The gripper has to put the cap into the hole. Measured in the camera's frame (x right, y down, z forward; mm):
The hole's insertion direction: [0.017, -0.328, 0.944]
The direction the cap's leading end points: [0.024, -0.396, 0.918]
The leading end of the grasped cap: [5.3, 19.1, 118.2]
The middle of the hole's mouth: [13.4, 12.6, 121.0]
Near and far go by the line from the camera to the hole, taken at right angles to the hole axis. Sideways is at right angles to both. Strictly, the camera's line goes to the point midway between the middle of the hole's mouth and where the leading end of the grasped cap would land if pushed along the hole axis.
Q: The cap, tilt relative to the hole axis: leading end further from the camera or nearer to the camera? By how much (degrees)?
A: nearer, 4°
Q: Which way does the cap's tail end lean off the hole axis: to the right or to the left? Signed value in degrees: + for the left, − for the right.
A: +1
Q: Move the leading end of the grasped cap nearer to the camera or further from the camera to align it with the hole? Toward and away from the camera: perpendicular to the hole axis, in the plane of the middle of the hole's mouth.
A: nearer
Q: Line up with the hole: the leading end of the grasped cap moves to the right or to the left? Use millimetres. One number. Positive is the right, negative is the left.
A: +8.6
